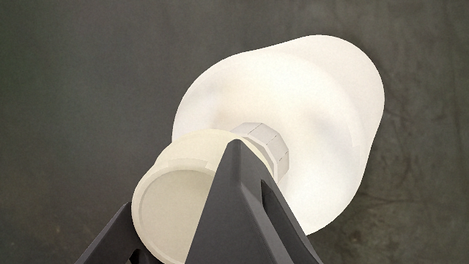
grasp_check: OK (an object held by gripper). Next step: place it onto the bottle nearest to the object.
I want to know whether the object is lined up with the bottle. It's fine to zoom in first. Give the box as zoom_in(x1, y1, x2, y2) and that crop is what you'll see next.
zoom_in(90, 24, 330, 264)
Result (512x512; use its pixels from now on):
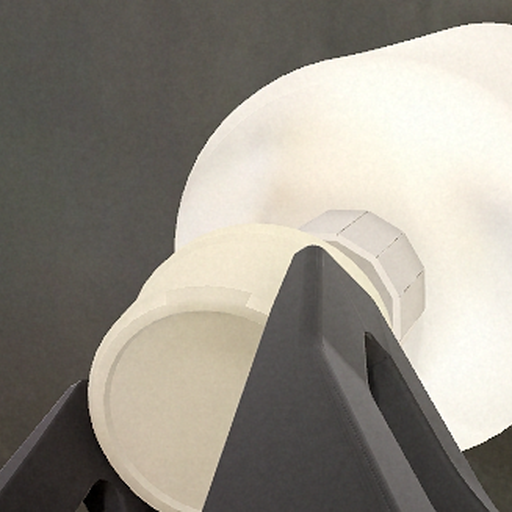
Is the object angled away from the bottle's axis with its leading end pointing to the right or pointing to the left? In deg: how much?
left, 6 degrees
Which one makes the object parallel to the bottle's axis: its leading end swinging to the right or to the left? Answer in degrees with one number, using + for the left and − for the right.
-6
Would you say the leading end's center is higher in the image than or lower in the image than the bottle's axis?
higher
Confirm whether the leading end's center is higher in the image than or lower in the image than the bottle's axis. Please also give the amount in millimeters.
higher, 7 mm
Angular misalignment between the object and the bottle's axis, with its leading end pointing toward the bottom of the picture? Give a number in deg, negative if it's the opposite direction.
-4
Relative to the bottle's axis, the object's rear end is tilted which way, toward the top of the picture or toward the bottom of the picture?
down
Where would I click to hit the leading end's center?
(265, 345)
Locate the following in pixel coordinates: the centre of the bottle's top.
(319, 313)
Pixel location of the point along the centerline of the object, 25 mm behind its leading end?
(217, 419)
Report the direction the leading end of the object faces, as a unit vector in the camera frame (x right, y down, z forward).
[0.21, -0.29, 0.93]
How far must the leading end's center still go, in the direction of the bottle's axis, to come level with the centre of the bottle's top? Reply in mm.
39 mm
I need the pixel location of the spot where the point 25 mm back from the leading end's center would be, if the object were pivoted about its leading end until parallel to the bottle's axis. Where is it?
(197, 405)
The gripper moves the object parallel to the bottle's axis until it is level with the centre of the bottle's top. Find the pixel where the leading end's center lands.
(339, 279)
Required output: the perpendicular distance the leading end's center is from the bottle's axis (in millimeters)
8 mm
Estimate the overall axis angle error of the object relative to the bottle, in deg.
8 degrees
